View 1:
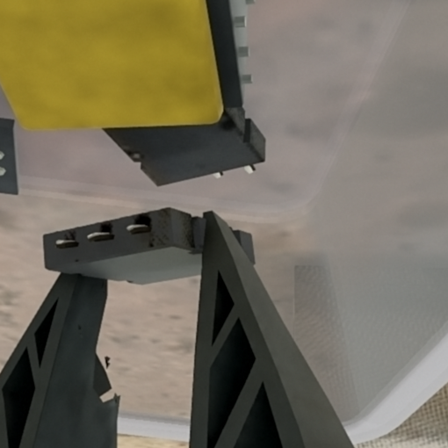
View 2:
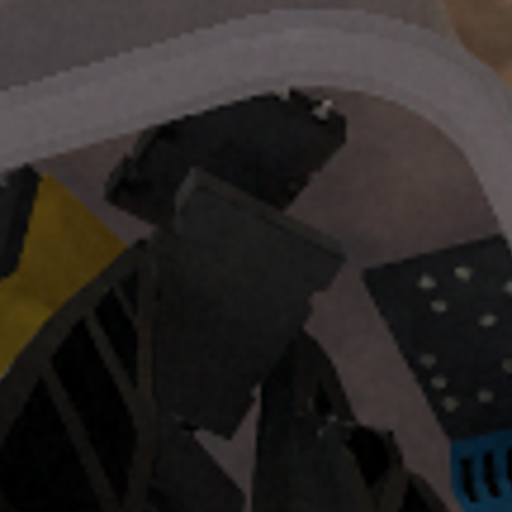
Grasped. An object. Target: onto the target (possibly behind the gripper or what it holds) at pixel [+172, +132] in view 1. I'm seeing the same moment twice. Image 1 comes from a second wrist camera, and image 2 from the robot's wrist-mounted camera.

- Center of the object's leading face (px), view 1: (152, 233)
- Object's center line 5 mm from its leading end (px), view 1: (155, 268)
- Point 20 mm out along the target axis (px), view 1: (161, 247)
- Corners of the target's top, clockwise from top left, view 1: (72, 100), (191, 64), (266, 163), (156, 188)
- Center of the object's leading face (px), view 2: (209, 294)
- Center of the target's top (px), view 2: (221, 173)
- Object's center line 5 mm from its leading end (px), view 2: (213, 316)
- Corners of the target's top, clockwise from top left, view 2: (206, 68), (347, 143), (235, 269), (101, 202)
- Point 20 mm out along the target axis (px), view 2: (206, 295)
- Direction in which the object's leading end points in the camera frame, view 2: [-0.12, -0.25, 0.96]
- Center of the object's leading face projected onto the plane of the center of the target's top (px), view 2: (223, 183)
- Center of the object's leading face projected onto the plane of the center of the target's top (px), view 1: (162, 129)

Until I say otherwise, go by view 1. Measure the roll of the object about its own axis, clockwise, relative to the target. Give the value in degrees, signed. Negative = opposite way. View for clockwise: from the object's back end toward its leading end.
0

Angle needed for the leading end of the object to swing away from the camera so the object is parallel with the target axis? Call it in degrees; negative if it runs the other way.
18

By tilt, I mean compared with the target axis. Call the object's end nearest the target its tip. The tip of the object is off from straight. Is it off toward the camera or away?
toward

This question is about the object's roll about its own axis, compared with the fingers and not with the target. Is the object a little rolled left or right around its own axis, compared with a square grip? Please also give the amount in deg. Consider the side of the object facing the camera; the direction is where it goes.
0°

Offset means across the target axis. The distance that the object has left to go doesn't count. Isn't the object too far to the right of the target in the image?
No

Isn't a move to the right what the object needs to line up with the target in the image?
Yes

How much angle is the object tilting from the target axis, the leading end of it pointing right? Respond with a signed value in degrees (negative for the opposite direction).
-11

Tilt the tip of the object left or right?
Right

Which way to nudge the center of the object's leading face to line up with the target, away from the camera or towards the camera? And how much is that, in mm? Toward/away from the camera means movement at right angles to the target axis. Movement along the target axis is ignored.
0.6 mm away
